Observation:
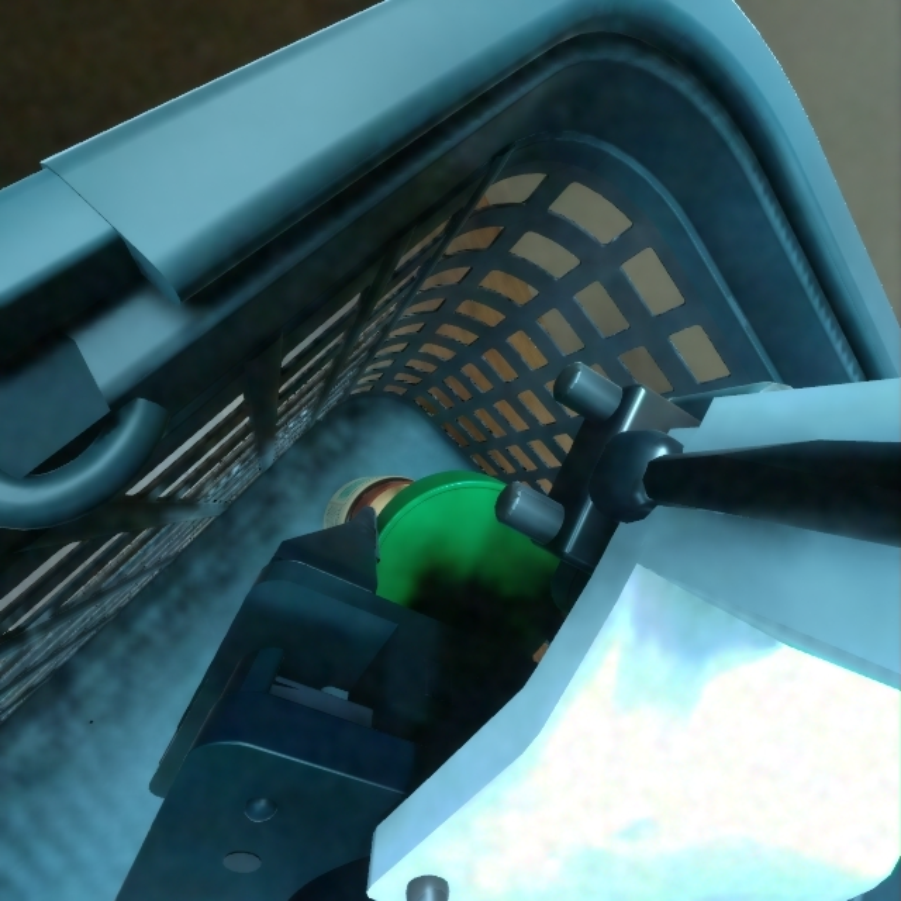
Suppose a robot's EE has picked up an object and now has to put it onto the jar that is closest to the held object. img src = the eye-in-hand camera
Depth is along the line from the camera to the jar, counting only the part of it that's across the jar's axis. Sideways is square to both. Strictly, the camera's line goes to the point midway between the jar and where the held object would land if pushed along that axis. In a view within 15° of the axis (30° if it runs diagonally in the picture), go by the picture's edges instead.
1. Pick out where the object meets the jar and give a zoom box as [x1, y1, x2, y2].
[240, 380, 680, 820]
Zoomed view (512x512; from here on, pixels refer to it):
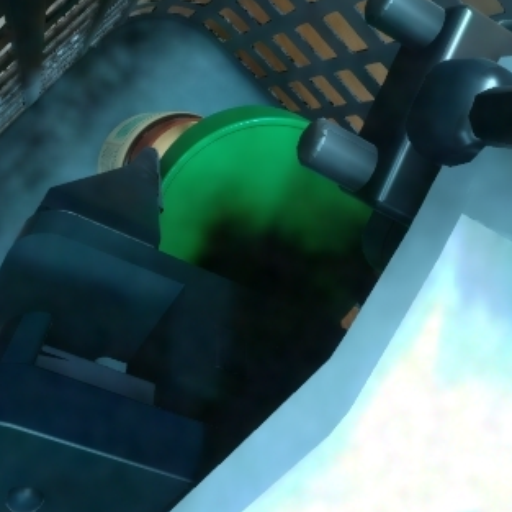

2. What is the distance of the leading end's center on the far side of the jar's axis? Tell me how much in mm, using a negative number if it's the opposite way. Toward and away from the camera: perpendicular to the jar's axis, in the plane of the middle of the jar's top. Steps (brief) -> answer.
Leading end at (252, 212), jar at (196, 178)
Gap along the axis ≈ 86.1 mm
Pushed straight on, it lands at (165, 180)
Its miss has a component of 29.1 px toward the camera
Scale that way ≈ 1.95 px/mm
Offset = 29.1 / 1.95 = 14.9 mm
Answer: -14.9

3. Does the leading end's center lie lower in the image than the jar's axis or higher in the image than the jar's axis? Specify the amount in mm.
lower, 5.2 mm

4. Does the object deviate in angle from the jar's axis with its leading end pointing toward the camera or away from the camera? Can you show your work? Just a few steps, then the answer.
Leading end at (252, 212)
20 mm back along its center line: (268, 238)
If it were straight, that would be at (287, 225)
The difference has a component of 13.1 px toward the camera
At about 3.15 px/mm, that's 13.1 / 3.15 = 4.2 mm
Its rear end leans asin(4.2 / 20) = 12° that way, so its leading end points away from the camera
Answer: away

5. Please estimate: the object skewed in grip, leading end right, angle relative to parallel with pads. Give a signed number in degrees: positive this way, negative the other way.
0

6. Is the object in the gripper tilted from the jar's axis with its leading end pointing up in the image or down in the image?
up

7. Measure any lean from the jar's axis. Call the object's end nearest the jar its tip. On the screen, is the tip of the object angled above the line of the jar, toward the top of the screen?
Yes
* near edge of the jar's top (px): (139, 159)
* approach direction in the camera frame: [-0.46, 0.07, 0.88]
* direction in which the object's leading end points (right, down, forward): [-0.20, -0.07, 0.98]
